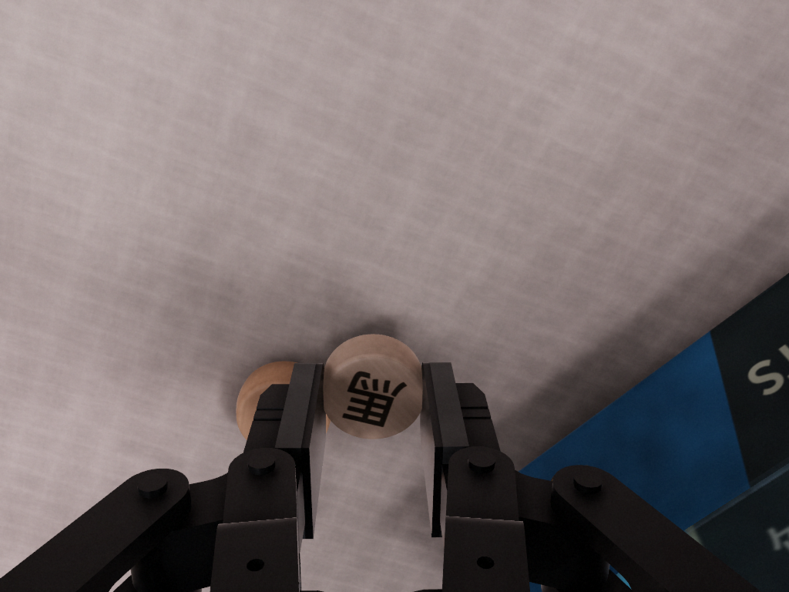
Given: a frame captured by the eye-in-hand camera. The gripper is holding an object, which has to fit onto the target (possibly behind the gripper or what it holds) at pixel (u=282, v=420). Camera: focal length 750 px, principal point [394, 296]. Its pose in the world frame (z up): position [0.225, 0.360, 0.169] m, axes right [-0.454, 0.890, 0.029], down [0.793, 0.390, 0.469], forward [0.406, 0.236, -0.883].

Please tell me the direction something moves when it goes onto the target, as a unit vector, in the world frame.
[0.00, 0.00, -1.00]
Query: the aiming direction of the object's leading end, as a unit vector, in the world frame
[0.01, 0.01, -1.00]
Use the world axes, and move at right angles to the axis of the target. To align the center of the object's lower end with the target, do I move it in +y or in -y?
-y
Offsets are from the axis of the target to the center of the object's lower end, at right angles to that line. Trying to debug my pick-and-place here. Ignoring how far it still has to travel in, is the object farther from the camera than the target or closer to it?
Closer
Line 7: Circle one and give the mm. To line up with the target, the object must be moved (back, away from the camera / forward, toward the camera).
Back, away from the camera, 18.4 mm
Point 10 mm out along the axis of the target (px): [278, 445]
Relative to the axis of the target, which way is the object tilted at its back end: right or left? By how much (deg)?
0°
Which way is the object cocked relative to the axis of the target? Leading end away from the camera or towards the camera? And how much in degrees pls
Away, 1°
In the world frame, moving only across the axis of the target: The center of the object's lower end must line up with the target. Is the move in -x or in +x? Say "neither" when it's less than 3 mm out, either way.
+x
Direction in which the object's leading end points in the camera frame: [-0.03, -0.46, 0.89]
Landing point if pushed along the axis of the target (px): [373, 368]
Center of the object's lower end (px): [373, 375]
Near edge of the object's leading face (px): [378, 332]
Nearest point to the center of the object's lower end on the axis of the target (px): [281, 428]
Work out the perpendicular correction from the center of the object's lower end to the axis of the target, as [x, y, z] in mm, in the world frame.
[24.9, -13.9, 0.0]
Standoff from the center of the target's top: 3.0 mm
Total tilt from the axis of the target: 1°
